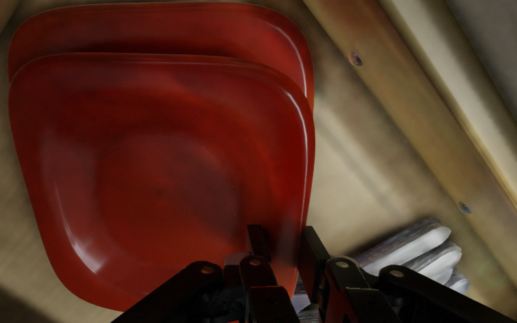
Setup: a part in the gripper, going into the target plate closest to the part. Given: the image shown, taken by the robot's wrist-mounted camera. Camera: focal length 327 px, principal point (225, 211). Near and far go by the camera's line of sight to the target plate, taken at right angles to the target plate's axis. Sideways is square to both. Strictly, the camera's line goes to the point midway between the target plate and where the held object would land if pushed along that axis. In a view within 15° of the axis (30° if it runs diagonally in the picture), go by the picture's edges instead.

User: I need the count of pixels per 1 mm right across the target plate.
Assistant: 1.8
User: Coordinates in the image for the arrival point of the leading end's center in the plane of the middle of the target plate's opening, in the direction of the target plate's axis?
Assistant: (169, 196)
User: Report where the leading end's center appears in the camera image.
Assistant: (166, 203)
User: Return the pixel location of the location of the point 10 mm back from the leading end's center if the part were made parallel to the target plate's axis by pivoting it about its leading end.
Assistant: (162, 211)
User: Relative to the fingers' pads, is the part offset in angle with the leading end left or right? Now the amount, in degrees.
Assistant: 10.9° right
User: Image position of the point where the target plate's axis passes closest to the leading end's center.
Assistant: (162, 175)
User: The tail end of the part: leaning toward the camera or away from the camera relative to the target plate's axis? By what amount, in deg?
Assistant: 4.5° away
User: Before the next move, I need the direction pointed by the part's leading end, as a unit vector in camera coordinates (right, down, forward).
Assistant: [0.19, -0.46, 0.87]
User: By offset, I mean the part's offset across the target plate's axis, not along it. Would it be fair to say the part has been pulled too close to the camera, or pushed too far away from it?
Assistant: pushed
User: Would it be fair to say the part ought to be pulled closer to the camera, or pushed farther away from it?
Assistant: pulled
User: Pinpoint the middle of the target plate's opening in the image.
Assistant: (166, 169)
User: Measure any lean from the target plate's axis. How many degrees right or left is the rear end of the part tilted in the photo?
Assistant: 7.4° left.
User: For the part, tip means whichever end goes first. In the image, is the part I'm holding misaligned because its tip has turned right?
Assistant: Yes
